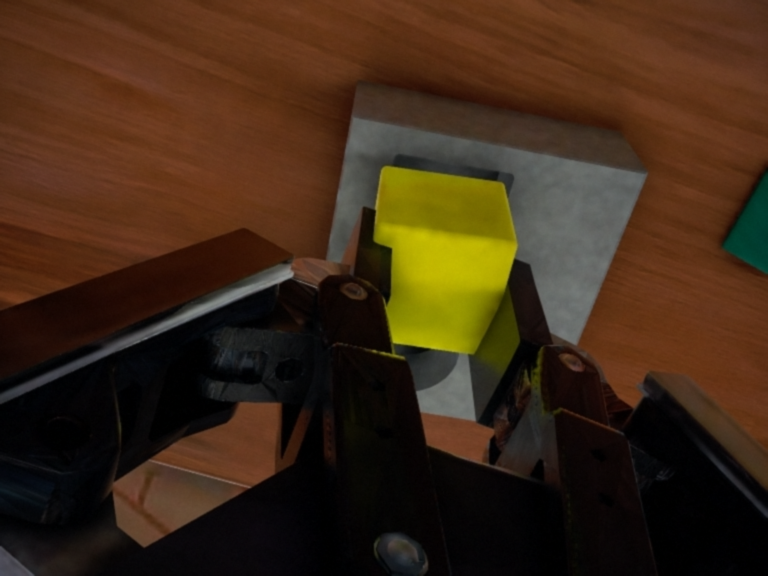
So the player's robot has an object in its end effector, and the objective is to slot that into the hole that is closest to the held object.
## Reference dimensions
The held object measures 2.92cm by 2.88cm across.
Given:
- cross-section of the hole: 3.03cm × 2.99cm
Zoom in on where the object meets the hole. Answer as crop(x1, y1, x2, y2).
crop(260, 60, 540, 340)
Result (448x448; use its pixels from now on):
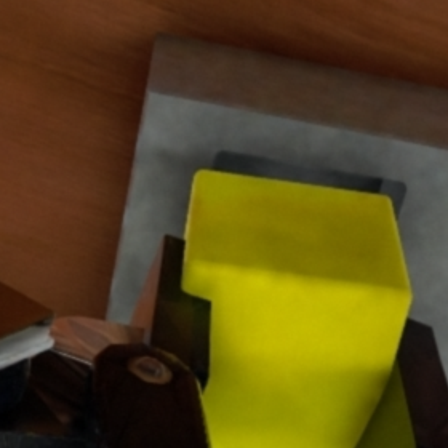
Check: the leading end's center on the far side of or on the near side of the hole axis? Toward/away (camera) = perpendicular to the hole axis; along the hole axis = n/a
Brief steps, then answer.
Leading end at (276, 266), hole at (290, 252)
Gap along the axis ≈ 8.9 mm
Pushed straight in, it lands at (274, 240)
Its miss has a component of 13.6 px to the near side
Scale that way ≈ 5.71 px/mm
Offset = 13.6 / 5.71 = 2.4 mm
So: Near side
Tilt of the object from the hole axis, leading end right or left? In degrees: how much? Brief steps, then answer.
Leading end at (276, 266)
20 mm back along its center line: (278, 335)
If it were straight, that would be at (280, 334)
The difference has a component of 2.5 px left
At about 7.35 px/mm, that's 2.5 / 7.35 = 0.3 mm
Its back end leans asin(0.3 / 20) = 1° that way, so its leading end points right
So: Right, 1°
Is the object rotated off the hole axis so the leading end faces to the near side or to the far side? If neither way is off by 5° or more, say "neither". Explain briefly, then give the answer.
If it were straight, the object would be seen about 28° from end-on
It's seen about 28° from end-on
Its back end leans 28 - 28 = 0°
So: neither
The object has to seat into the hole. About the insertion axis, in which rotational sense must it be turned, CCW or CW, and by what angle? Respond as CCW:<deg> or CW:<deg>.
CW:2
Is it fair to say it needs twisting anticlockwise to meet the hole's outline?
No
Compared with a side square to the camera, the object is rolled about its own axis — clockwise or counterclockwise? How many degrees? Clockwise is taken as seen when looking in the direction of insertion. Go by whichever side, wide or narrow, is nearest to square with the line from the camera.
Clockwise, 12°
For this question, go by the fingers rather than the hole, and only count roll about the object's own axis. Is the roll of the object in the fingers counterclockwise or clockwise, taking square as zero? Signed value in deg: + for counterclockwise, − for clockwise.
11
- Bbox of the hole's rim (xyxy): [179, 146, 408, 349]
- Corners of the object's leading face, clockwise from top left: (195, 163), (392, 193), (349, 361), (168, 334)
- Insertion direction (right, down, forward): [0.02, -0.53, 0.85]
